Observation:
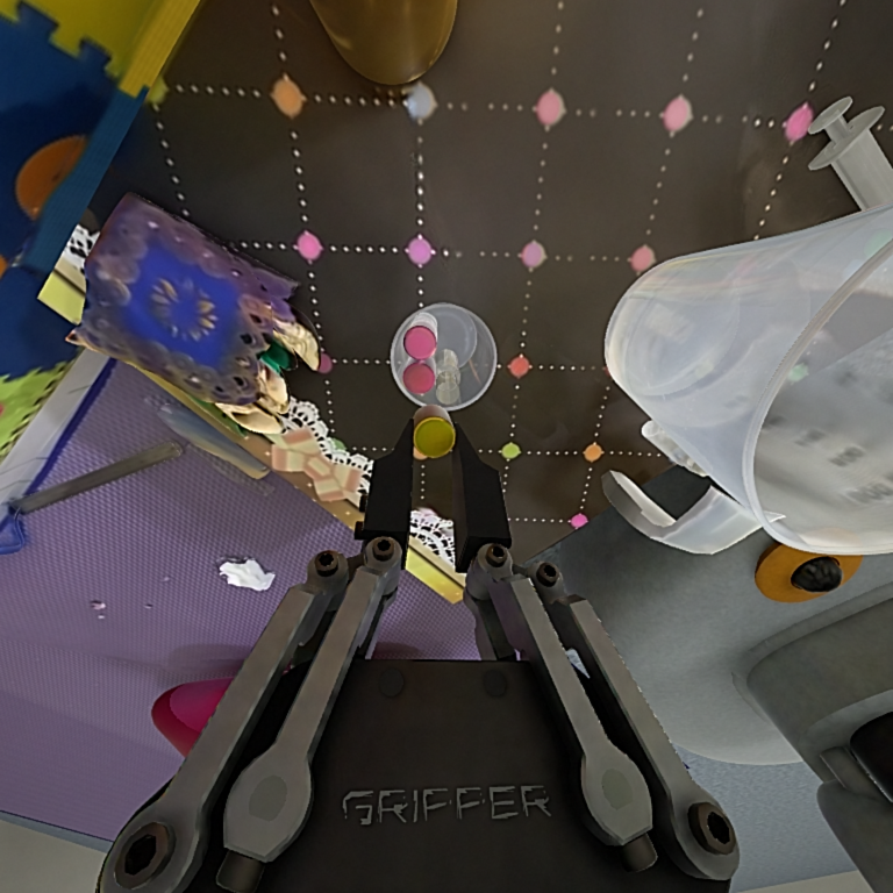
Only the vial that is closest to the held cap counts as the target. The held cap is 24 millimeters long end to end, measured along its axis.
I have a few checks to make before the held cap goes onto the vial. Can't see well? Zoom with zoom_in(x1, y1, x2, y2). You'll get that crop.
zoom_in(360, 370, 480, 490)
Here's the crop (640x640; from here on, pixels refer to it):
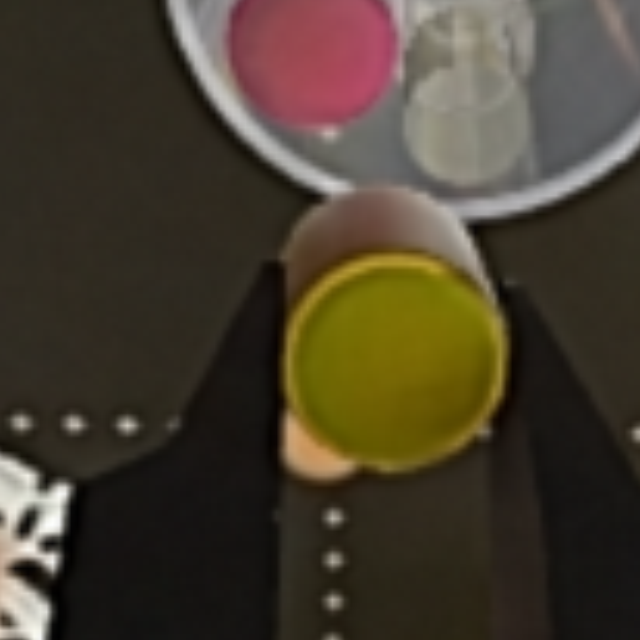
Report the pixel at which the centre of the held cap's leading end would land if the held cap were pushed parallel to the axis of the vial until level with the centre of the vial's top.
(387, 151)
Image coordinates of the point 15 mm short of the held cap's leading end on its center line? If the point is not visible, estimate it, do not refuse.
(389, 332)
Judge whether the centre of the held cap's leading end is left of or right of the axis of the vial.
left
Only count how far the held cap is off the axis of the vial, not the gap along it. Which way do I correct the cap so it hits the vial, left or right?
right
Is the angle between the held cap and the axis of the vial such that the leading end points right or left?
left
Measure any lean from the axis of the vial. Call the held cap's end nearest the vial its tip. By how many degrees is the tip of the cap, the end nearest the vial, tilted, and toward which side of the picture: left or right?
4° to the left
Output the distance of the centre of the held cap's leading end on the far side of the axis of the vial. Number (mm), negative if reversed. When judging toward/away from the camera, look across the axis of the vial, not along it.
2.8
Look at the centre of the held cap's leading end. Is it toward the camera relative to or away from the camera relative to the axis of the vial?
away
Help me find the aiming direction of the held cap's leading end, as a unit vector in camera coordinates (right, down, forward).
[-0.09, -0.31, 0.95]
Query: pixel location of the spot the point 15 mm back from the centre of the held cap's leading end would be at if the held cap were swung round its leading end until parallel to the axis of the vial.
(375, 360)
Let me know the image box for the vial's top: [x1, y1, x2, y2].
[404, 63, 528, 183]
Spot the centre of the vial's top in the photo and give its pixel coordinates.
(466, 124)
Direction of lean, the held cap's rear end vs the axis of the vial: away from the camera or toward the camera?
toward
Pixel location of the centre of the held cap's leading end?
(379, 284)
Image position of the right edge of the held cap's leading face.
(480, 283)
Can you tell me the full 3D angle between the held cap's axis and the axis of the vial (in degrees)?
10
